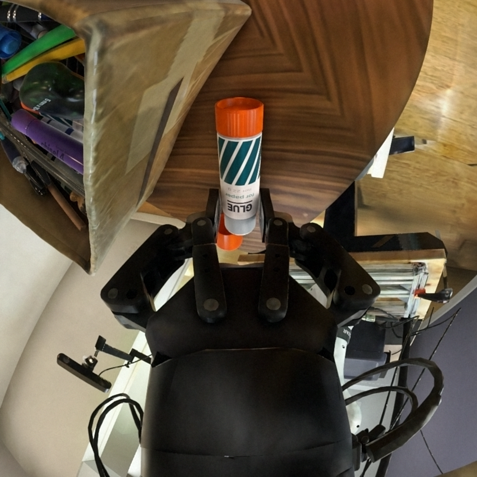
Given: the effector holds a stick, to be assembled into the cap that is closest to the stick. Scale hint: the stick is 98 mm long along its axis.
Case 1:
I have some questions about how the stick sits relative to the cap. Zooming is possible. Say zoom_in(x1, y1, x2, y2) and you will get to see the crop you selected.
zoom_in(140, 140, 330, 330)
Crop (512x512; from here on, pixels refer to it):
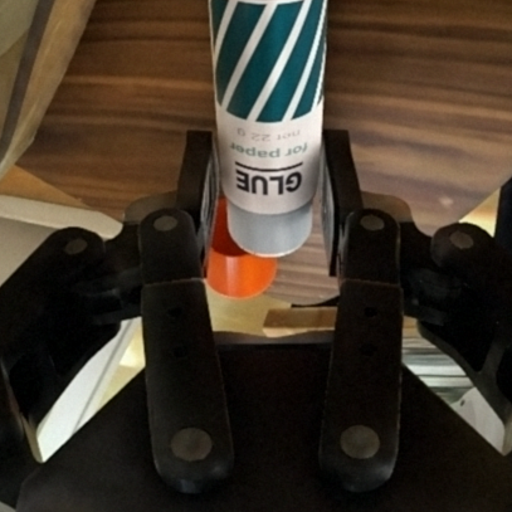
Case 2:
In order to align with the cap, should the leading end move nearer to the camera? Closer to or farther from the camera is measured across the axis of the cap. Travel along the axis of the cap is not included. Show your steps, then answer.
Leading end at [270, 231], cap at [237, 224]
Gap along the axis ≈ 17.2 mm
Pushed straight in, it lands at [269, 265]
Its miss has a component of 41.8 px nearer to the camera
Scale that way ≈ 2.42 px/mm
Offset = 41.8 / 2.42 = 17.3 mm
Answer: no
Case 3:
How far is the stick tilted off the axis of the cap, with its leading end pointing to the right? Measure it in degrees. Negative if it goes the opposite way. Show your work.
Leading end at [270, 231]
50 mm back along its center line: [268, 88]
If it were straight, that would be at [271, 99]
The difference has a component of 2.3 px to the left
At about 4.13 px/mm, that's 2.3 / 4.13 = 0.6 mm
Its rear end leans asin(0.6 / 50) = 1° that way, so its leading end points to the right
Answer: 1
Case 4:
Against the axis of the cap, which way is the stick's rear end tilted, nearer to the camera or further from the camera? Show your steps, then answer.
Leading end at [270, 231]
50 mm back along its center line: [268, 88]
If it were straight, that would be at [271, 99]
The difference has a component of 12.2 px further from the camera
At about 2.56 px/mm, that's 12.2 / 2.56 = 4.8 mm
Its rear end leans asin(4.8 / 50) = 6° that way, so its leading end points nearer to the camera
Answer: further
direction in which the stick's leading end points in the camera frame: [0.01, 0.67, 0.75]
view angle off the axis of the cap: 40°
